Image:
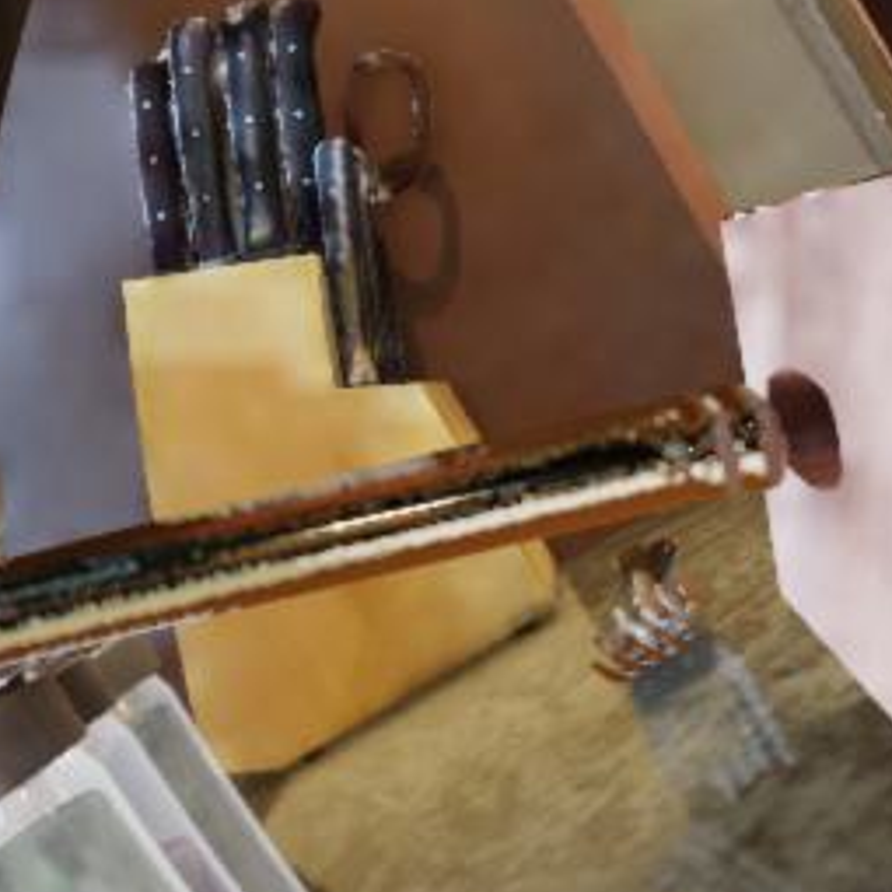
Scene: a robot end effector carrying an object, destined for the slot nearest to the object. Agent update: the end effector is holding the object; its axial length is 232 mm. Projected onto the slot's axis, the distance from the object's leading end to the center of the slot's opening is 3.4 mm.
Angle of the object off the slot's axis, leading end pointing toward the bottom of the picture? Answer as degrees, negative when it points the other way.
-1.5
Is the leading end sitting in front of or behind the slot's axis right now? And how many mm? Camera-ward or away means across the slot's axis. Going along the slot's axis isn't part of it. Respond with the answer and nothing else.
0.2 mm behind
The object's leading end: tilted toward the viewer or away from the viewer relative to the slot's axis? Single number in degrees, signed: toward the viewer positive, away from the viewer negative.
-7.8
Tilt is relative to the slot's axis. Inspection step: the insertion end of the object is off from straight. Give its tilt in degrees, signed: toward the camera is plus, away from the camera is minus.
-7.8°
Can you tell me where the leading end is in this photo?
(758, 430)
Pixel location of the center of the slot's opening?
(800, 427)
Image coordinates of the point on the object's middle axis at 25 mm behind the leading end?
(453, 501)
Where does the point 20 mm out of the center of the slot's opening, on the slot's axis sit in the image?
(557, 476)
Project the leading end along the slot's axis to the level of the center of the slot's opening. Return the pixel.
(798, 422)
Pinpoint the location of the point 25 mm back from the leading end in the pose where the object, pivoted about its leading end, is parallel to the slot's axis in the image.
(451, 493)
